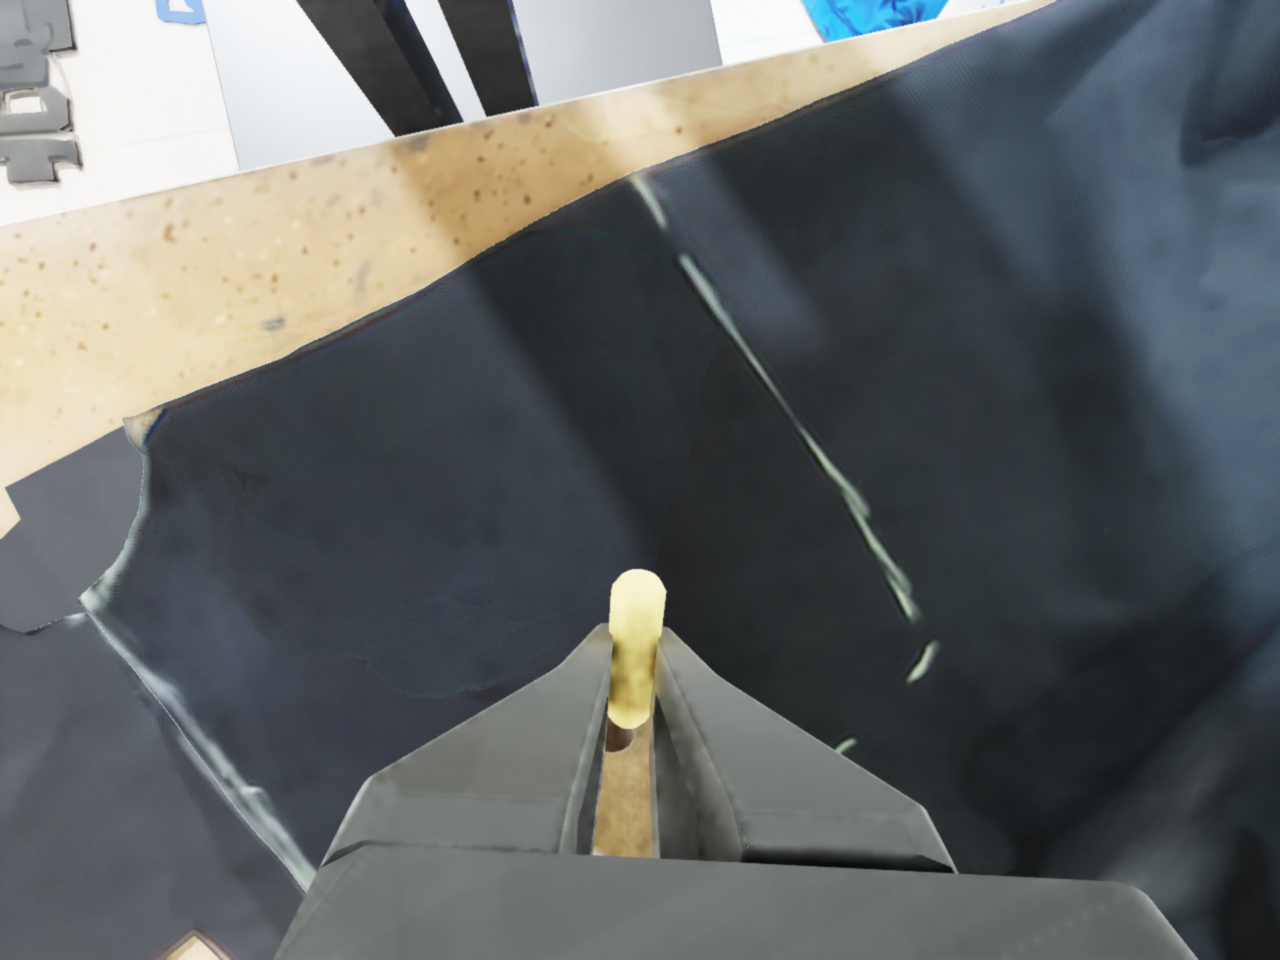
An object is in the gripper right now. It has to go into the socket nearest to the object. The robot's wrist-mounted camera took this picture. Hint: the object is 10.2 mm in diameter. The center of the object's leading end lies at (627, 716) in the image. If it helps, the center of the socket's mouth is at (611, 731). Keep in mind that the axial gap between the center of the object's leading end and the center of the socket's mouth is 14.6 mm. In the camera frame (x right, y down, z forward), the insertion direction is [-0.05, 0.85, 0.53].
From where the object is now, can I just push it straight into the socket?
No. Shift the object 4 mm to the left and 7 mm further from the camera. Then guide it straight in.

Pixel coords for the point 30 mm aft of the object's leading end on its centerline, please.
(636, 616)

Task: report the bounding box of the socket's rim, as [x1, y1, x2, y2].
[588, 711, 634, 752]

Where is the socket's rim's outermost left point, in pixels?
(588, 730)

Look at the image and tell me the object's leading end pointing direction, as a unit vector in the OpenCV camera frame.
[-0.07, 0.85, 0.52]

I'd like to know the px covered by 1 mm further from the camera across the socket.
3.6

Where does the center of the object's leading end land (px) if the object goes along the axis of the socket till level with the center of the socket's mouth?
(625, 757)

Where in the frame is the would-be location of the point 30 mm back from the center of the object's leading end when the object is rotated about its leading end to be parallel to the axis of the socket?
(634, 616)
